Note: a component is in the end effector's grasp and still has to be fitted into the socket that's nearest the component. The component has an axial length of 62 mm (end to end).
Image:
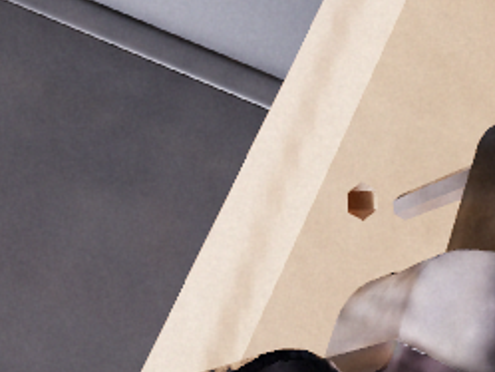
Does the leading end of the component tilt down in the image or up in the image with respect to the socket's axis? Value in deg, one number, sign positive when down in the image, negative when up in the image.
11.0

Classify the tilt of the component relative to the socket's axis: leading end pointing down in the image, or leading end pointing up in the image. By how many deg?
down, 11.0°

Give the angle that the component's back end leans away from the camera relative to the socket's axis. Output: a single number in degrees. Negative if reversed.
-1.1

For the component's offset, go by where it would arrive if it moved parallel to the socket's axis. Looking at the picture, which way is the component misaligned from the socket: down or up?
Down

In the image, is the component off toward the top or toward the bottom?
Bottom

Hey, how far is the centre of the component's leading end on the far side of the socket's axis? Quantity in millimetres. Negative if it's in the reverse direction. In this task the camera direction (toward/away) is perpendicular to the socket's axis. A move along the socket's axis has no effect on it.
-8.8
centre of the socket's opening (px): [362, 201]
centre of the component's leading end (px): [403, 207]
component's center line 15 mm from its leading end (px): [453, 187]
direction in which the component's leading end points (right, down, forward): [-0.52, 0.23, 0.82]
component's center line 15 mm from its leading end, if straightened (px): [456, 206]
